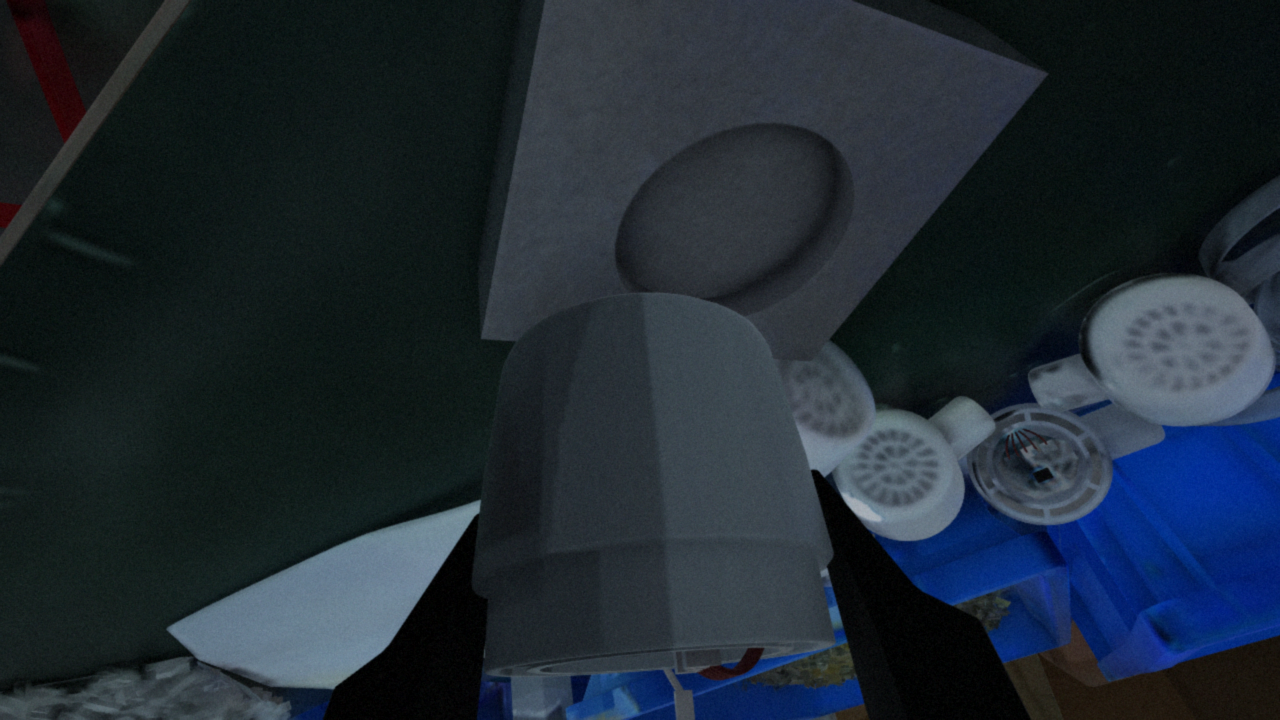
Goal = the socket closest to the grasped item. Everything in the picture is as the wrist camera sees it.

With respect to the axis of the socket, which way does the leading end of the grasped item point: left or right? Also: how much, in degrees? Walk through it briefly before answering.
Leading end at (636, 363)
50 mm back along its center line: (657, 624)
If it were straight, that would be at (700, 610)
The difference has a component of 50.1 px left
At about 6.15 px/mm, that's 50.1 / 6.15 = 8.1 mm
Its tail end leans asin(8.1 / 50) = 9° that way, so its leading end points right
=> 9° right
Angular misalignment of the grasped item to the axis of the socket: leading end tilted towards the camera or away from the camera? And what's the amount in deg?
5° towards
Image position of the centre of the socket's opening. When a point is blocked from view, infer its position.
(735, 239)
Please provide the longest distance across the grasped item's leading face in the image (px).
249
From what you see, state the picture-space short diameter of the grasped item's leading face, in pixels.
128
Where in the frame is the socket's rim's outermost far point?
(753, 313)
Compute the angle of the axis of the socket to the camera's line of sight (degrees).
44
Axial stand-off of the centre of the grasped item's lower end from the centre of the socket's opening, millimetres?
31.8 mm
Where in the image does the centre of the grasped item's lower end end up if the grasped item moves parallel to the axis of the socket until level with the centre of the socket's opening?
(610, 262)
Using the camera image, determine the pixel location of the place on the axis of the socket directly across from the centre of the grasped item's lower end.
(780, 333)
